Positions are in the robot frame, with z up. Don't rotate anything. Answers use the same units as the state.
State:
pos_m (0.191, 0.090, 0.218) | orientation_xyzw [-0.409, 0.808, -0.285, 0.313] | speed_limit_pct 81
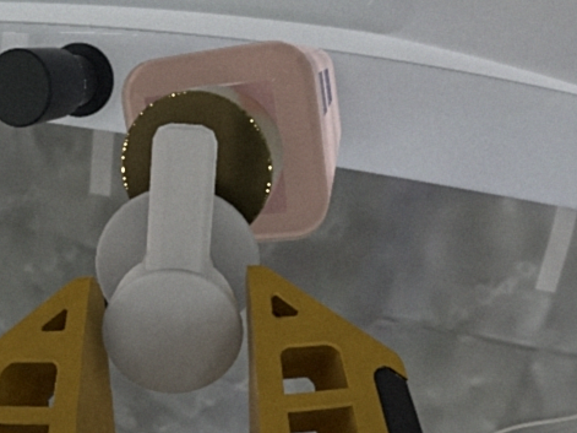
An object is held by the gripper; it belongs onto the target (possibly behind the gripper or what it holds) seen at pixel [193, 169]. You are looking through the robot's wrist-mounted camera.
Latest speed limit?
81%
